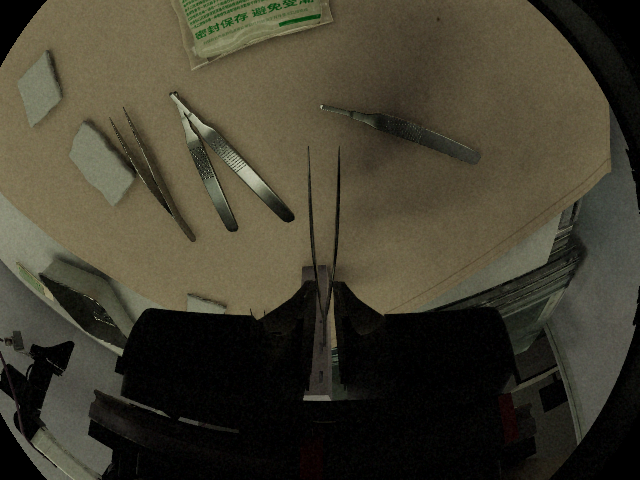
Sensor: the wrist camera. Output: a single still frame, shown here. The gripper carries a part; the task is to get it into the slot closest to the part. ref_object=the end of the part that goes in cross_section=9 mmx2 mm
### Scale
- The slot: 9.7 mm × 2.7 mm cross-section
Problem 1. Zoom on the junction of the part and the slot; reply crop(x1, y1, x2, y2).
crop(270, 310, 370, 410)
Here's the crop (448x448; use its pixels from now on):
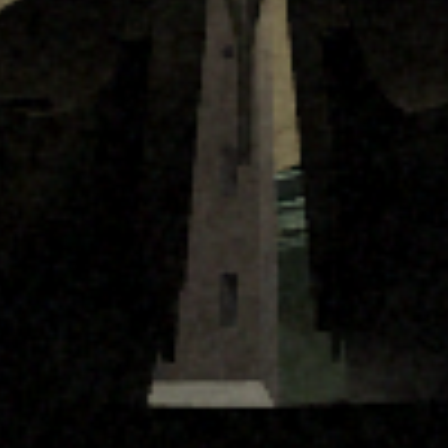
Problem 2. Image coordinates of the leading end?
(243, 156)
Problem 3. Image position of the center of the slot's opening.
(229, 170)
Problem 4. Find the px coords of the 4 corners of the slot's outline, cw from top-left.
(221, 145), (236, 145), (237, 196), (221, 196)
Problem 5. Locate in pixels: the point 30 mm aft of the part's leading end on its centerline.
(243, 46)
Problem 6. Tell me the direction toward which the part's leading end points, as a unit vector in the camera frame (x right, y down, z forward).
[0.01, 0.83, 0.56]
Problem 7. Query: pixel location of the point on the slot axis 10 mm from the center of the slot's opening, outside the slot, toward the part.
(221, 149)
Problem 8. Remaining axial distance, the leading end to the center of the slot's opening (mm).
10.0 mm
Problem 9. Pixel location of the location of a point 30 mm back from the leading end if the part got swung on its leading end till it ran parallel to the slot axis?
(220, 77)
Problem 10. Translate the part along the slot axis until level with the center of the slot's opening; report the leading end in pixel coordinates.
(250, 178)
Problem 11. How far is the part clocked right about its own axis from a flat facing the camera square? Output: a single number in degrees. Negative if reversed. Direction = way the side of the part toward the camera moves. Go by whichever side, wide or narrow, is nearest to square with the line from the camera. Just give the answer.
+0.9
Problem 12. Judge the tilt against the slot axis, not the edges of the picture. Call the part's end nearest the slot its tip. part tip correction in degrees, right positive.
8.6
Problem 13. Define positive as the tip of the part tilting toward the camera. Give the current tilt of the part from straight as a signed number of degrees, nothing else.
8.0
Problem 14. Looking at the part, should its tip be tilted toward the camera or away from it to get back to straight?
away
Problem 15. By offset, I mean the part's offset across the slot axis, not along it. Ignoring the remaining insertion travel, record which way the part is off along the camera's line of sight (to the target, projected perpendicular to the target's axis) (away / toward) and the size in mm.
Toward, 2.5 mm
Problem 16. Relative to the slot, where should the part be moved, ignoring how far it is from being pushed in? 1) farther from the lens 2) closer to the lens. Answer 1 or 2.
1
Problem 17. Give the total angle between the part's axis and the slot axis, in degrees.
11.7 deg
